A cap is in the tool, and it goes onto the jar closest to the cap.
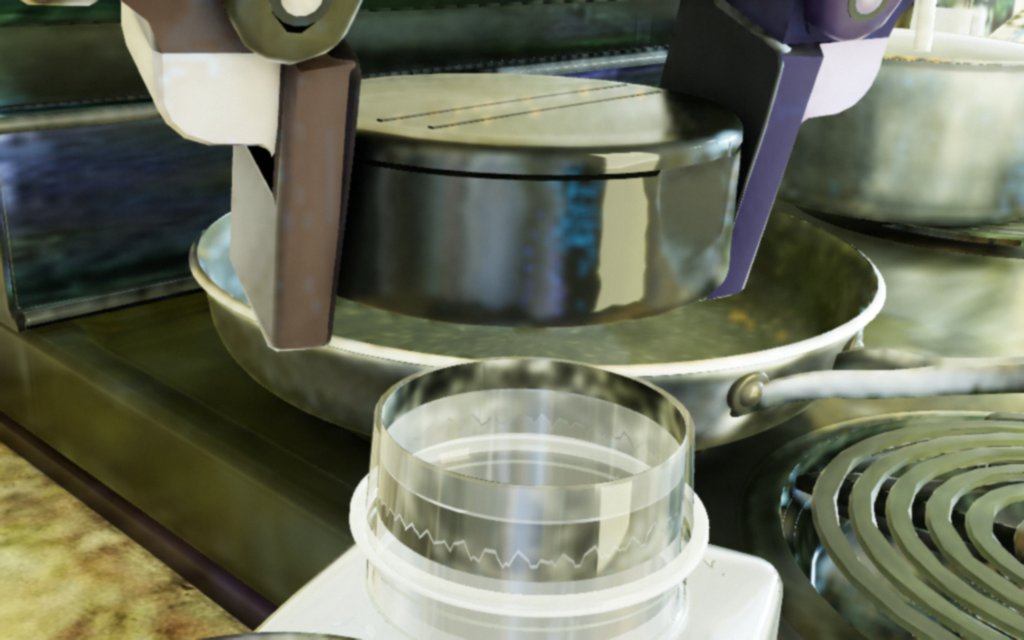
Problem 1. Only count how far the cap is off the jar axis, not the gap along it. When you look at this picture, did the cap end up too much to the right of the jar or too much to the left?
left
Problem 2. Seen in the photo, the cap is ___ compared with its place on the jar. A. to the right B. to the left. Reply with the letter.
B
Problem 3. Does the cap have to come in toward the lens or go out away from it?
out
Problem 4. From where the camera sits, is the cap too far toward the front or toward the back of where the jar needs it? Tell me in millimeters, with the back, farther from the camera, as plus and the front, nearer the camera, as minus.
-18.5 mm
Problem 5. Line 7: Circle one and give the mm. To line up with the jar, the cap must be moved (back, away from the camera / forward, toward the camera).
Back, away from the camera, 18.5 mm
